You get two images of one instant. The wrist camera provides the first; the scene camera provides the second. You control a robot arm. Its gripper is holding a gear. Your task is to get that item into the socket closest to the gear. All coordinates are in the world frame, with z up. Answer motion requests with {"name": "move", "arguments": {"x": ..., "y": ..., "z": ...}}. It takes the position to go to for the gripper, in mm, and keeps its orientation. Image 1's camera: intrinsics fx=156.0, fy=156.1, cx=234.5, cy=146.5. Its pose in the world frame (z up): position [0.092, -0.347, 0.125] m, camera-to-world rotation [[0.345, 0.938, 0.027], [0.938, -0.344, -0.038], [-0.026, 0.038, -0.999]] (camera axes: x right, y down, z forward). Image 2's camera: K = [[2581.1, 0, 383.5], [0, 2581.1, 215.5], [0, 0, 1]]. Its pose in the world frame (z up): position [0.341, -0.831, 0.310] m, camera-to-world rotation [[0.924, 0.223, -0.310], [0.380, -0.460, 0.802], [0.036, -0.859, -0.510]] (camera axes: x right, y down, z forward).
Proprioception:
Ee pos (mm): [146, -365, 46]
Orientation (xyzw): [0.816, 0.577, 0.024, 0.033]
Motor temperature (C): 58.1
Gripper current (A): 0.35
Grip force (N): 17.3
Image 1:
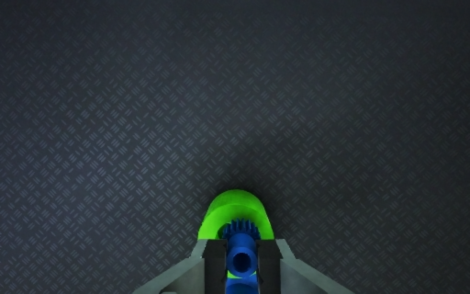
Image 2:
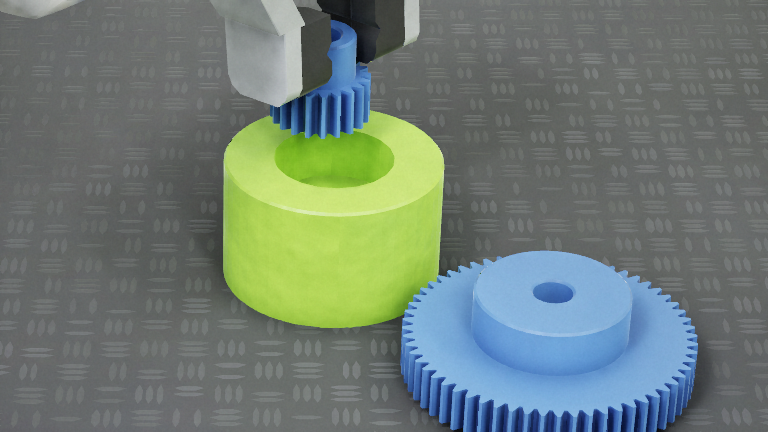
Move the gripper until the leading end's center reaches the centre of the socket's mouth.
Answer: {"name": "move", "arguments": {"x": 152, "y": -371, "z": 40}}
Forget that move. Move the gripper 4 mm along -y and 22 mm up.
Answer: {"name": "move", "arguments": {"x": 146, "y": -369, "z": 68}}
